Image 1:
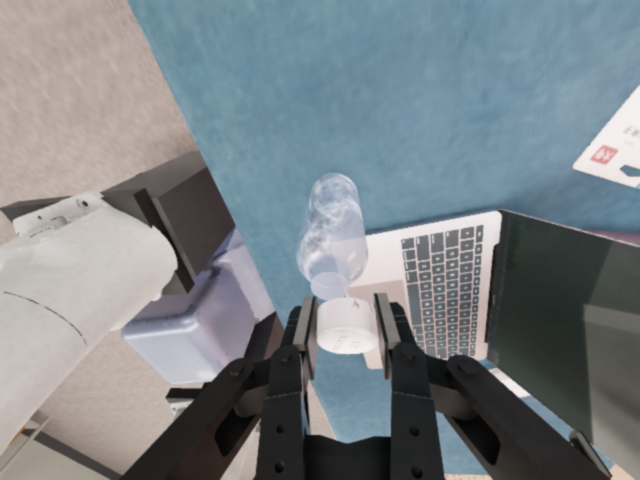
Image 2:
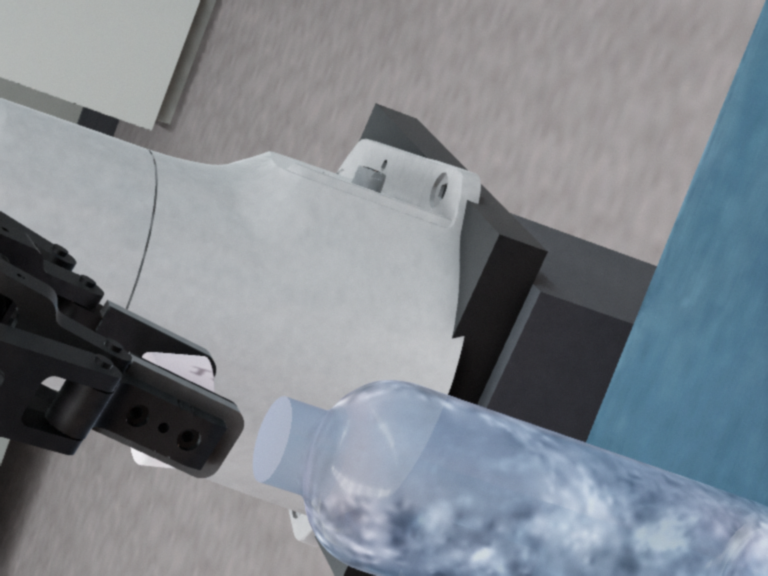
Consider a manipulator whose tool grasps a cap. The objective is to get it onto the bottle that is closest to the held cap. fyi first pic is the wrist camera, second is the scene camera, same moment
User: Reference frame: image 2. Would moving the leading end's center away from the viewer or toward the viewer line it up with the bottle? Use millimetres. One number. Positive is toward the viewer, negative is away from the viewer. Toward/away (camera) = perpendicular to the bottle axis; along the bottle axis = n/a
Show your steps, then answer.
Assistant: Image 2: leading end at [200, 413], bottle at [272, 438]
Image 1: leading end at [346, 312], bottle at [329, 286]
Let g be the gap along the axis, d the offset away from image 2's camera, and s the offset downward in image 2
s ≈ -1.0 mm
In image 2 it looks 21.2 mm out along the axis: 0.94 g + 0.34 d = 21.2
In image 1 it looks 9.9 mm across the axis (right is positive): -0.89 d + 0.46 s = 9.9
Solving: g = 26.8 mm, d = -11.6 mm
=> -11.6
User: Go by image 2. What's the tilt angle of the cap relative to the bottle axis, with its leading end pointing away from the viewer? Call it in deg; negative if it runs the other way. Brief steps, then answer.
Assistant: If it were straight, the cap would be seen about 72° from end-on
It's seen about 77° from end-on
Its back end leans 77 - 72 = 5° away from the viewer, so its leading end points toward the viewer
=> -5
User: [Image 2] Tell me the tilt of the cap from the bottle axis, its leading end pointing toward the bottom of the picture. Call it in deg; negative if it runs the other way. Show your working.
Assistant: Leading end at [200, 413]
10 mm back along its center line: [166, 410]
If it were straight, that would be at [168, 403]
The difference has a component of 7.8 px toward the bottom of the picture
At about 3.59 px/mm, that's 7.8 / 3.59 = 2.2 mm
Its back end leans asin(2.2 / 10) = 13° that way, so its leading end points toward the top of the picture
=> -13
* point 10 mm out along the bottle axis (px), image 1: [329, 297]
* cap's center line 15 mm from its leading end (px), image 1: [347, 339]
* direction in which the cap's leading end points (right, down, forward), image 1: [0.04, -0.71, 0.70]
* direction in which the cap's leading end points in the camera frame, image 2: [0.95, 0.09, 0.31]
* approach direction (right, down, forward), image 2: [0.88, 0.30, 0.37]
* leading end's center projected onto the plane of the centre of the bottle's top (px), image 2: [286, 439]
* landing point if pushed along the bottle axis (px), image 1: [345, 280]
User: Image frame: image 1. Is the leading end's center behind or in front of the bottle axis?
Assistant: in front
